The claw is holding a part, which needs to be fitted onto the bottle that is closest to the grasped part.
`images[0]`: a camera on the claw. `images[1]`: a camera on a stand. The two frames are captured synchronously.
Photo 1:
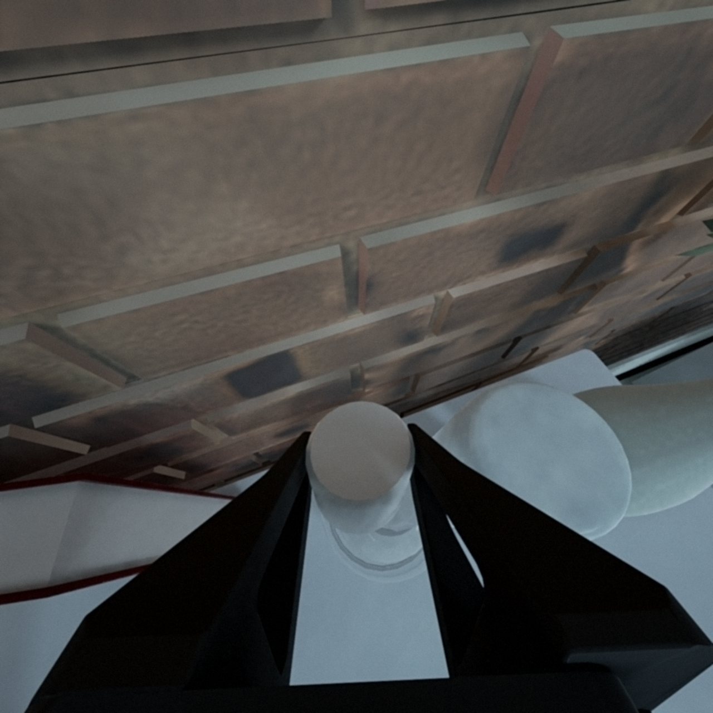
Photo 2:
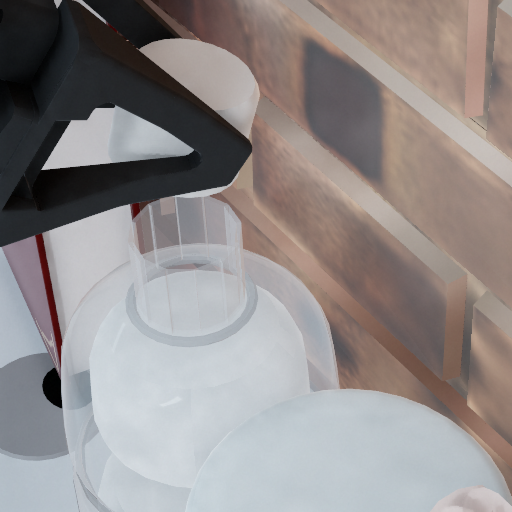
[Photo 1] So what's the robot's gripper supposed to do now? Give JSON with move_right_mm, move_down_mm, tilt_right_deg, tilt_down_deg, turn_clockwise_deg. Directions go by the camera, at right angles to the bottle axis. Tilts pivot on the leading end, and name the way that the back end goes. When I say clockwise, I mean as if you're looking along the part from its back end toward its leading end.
{"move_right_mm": 15.9, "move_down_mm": 1.9, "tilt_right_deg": 0, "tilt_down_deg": 14, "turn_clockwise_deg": 0}

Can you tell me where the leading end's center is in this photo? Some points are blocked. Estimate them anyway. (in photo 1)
x=359, y=479

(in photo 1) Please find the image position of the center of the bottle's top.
x=396, y=488

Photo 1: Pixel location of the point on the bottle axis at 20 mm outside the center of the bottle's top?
x=402, y=483

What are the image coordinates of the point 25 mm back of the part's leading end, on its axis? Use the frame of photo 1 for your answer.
x=360, y=451

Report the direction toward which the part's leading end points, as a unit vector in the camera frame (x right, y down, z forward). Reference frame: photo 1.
[0.00, 0.68, 0.73]

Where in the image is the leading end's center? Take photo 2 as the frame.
x=174, y=155

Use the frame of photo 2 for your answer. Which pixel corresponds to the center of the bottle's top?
x=184, y=232

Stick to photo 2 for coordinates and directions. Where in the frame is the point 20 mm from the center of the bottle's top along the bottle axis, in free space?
x=179, y=180

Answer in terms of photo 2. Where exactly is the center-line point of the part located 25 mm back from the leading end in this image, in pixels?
x=189, y=85

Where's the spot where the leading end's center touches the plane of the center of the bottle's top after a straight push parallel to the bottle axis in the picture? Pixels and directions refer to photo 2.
x=178, y=193

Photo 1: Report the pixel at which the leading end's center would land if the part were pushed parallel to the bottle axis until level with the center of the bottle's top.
x=359, y=483

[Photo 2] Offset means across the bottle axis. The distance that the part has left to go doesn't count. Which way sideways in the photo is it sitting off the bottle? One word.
left

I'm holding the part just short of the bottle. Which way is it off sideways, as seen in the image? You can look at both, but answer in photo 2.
Left.

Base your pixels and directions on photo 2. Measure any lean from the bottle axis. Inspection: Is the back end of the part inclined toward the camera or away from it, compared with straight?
The back end is inclined 2° away from the camera.

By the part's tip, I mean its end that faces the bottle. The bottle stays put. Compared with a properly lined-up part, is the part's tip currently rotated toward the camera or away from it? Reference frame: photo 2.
The tip is rotated 2° toward the camera.
